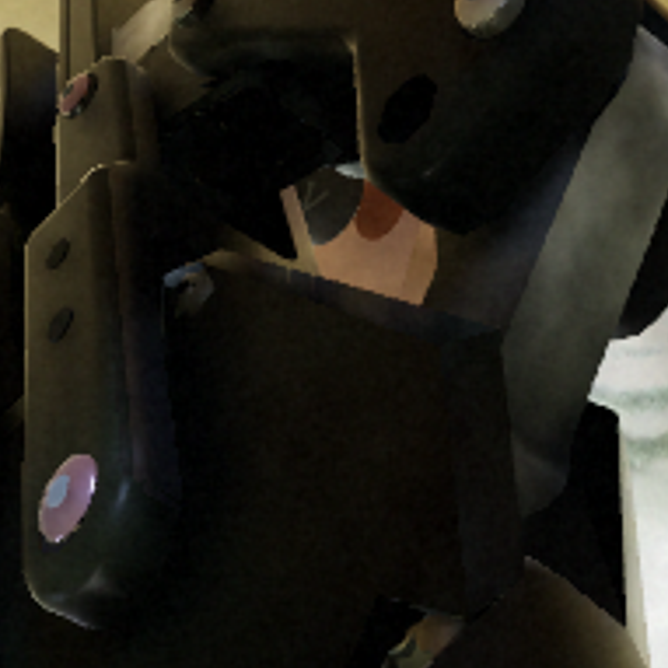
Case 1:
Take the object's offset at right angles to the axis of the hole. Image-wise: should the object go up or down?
Up
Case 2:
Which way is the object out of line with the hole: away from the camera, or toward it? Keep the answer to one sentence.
It is out of line toward the camera.
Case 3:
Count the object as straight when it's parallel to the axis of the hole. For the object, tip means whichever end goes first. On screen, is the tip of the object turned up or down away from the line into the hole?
down
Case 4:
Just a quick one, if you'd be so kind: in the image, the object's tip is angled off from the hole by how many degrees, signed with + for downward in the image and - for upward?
+11°
